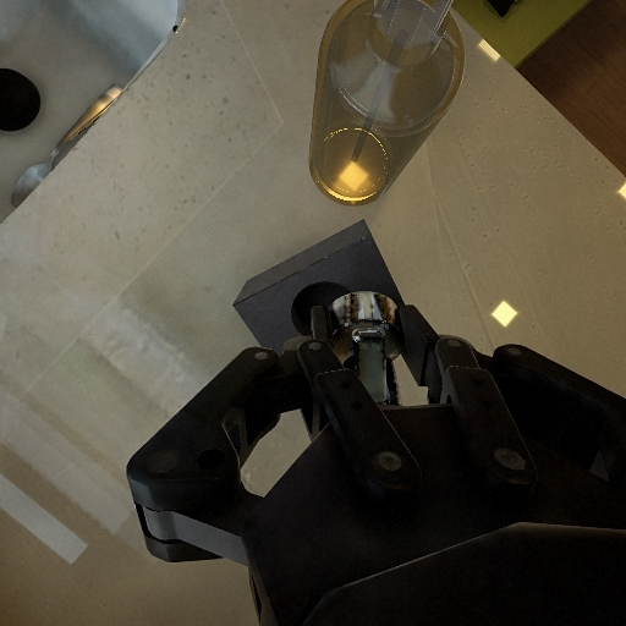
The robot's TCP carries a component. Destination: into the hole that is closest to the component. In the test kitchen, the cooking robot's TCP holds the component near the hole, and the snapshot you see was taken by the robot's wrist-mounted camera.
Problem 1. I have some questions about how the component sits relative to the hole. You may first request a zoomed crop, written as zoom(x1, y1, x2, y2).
zoom(190, 180, 420, 410)
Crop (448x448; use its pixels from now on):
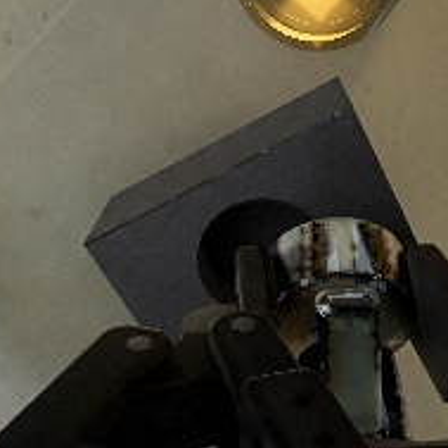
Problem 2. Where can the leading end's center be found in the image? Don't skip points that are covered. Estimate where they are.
(332, 267)
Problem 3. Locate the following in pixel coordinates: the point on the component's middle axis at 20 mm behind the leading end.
(340, 330)
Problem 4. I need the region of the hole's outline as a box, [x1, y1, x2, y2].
[197, 198, 329, 319]
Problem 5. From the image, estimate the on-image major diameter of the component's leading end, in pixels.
144
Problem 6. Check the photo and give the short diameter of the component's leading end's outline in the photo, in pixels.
98
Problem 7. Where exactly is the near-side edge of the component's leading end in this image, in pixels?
(330, 214)
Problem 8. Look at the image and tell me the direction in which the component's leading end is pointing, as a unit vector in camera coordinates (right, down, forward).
[0.01, -0.72, 0.69]
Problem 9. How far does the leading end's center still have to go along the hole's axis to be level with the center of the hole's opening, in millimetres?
15 mm
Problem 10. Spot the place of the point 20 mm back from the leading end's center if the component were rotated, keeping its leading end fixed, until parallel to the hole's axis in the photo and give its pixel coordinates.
(340, 306)
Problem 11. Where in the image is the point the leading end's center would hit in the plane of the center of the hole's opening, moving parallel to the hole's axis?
(328, 243)
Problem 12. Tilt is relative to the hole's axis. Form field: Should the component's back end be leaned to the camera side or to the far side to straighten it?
The back end should be leaned 21° to the camera side.
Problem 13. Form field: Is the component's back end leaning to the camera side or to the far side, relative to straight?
The back end leans 21° to the far side.
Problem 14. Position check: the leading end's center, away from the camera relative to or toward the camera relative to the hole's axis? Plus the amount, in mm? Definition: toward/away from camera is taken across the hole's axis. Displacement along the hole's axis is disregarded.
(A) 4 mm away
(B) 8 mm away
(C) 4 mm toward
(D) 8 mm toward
C
